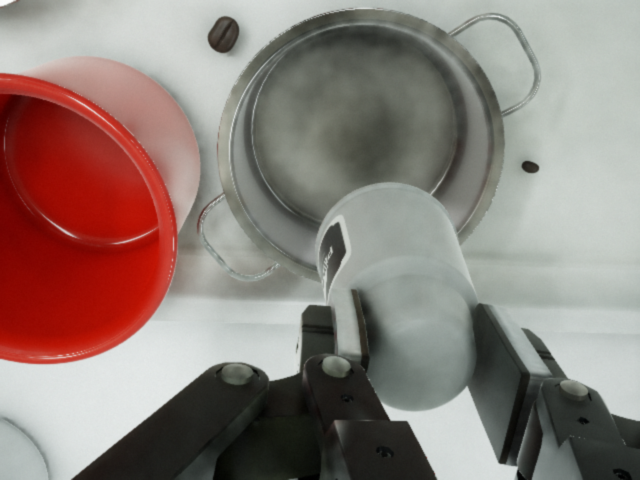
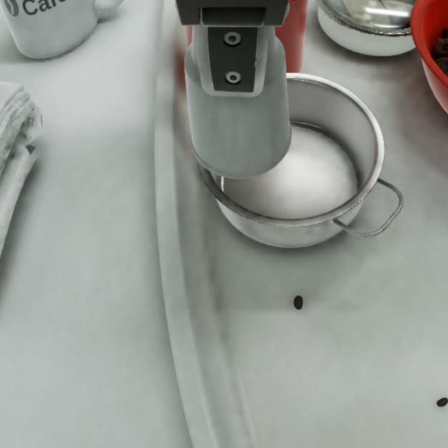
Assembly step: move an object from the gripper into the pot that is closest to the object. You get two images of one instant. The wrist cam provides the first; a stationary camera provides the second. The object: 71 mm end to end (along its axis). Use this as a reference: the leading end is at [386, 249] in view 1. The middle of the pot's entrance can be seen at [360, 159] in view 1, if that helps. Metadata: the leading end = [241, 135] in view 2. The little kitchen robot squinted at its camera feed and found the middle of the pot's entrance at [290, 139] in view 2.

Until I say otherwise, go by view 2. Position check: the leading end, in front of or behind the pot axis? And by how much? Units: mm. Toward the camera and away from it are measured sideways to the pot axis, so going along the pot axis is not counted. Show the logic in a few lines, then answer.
View 2: leading end at [241, 135], pot at [290, 139]
View 1: leading end at [386, 249], pot at [360, 159]
Let g be the gap along the axis, d the offset away from view 2's camera, and s the offset to the right in view 2
s ≈ -23.9 mm
In view 2 it looks 1.3 mm out along the axis: 0.61 g + 0.79 d + 0.07 s = 1.3
In view 1 it looks 1.1 mm across the axis (right is positive): -0.92 d + 0.39 s = 1.1
Solving: g = 19.5 mm, d = -11.3 mm
=> 11.3 mm in front
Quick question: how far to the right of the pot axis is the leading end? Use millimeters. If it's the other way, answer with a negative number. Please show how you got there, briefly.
Leading end at [241, 135], pot at [290, 139]
Gap along the axis ≈ 19.7 mm
Pushed straight in, it lands at [244, 160]
Its miss has a component of 46.9 px to the left
Scale that way ≈ 1.96 px/mm
Offset = 46.9 / 1.96 = 23.9 mm
=> -23.9
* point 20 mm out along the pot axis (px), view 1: [364, 176]
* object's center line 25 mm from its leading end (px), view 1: [395, 282]
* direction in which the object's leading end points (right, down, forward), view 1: [-0.02, -0.38, 0.92]
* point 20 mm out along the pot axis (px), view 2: [290, 114]
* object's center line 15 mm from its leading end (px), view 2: [239, 114]
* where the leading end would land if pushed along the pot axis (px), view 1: [380, 227]
